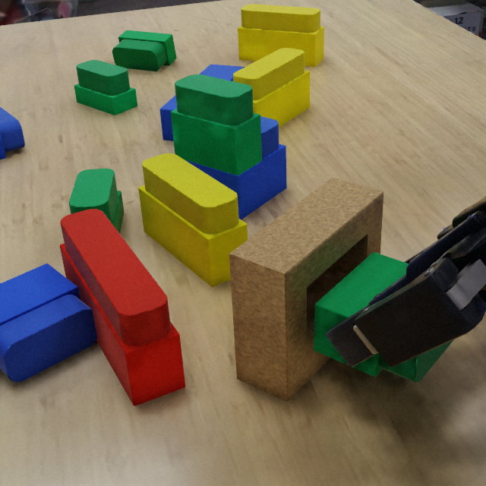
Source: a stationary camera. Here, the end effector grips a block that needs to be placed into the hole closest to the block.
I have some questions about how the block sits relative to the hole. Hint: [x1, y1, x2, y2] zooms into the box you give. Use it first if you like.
[236, 200, 486, 450]
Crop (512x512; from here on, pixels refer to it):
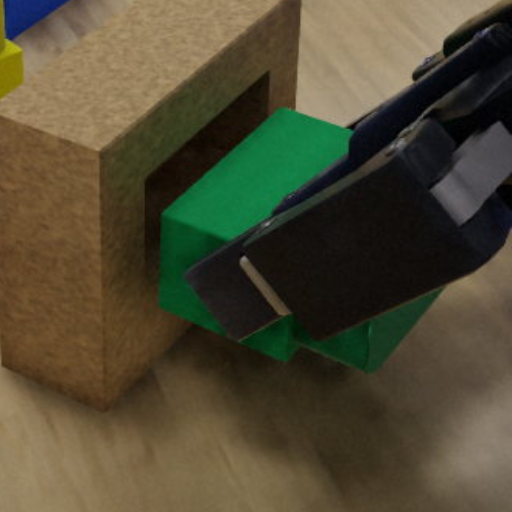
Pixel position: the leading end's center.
(222, 204)
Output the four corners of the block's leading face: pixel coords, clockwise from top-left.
(160, 213), (282, 105), (275, 196), (158, 309)
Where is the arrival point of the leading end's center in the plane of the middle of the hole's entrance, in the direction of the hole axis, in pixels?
(205, 198)
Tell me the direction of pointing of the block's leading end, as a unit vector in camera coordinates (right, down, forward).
[-0.80, -0.30, 0.52]
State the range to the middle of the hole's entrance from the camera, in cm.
44.1 cm
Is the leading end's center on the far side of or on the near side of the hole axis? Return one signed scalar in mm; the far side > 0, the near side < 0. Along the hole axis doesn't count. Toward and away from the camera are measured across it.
+3.4
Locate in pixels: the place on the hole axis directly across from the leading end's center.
(226, 177)
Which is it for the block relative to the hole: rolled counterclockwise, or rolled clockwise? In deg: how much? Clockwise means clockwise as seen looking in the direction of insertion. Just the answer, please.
1° clockwise
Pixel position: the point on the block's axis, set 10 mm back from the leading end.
(254, 216)
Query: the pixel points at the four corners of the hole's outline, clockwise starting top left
(144, 178), (270, 68), (265, 165), (144, 281)
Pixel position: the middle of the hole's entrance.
(209, 171)
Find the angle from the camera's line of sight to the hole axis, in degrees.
66
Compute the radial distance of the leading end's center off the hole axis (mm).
7.9
